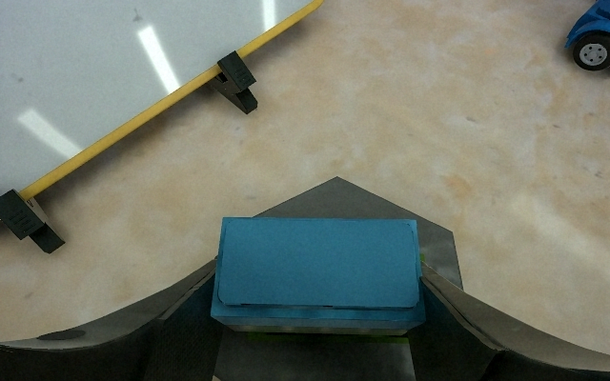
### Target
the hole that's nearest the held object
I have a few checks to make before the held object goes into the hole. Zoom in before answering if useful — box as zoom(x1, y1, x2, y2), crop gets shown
zoom(150, 41, 490, 381)
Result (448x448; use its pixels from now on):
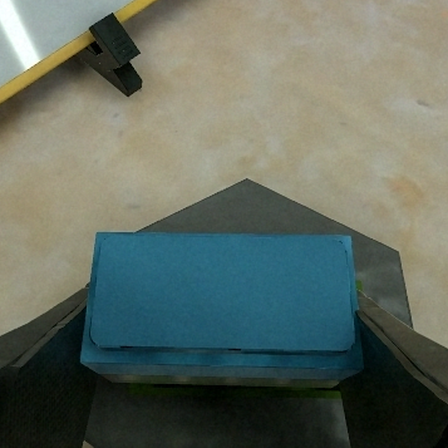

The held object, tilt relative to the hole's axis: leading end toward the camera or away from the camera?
Away

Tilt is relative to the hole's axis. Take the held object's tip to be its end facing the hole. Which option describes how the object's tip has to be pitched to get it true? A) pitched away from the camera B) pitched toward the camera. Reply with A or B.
B

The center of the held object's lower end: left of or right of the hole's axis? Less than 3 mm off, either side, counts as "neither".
Left

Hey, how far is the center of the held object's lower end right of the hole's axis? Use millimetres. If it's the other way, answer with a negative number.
-9

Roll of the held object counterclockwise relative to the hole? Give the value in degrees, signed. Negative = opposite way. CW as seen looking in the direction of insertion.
0

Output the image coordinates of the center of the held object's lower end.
(221, 329)

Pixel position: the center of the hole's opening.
(251, 334)

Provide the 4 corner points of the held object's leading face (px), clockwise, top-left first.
(122, 277), (323, 280), (331, 388), (111, 382)

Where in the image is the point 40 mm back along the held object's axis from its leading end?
(221, 293)

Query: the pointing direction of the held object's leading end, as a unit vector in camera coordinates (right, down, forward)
[0.03, 0.44, 0.90]

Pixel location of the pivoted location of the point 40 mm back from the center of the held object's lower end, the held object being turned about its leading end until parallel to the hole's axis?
(222, 279)

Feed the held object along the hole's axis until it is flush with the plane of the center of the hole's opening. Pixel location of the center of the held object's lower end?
(221, 334)
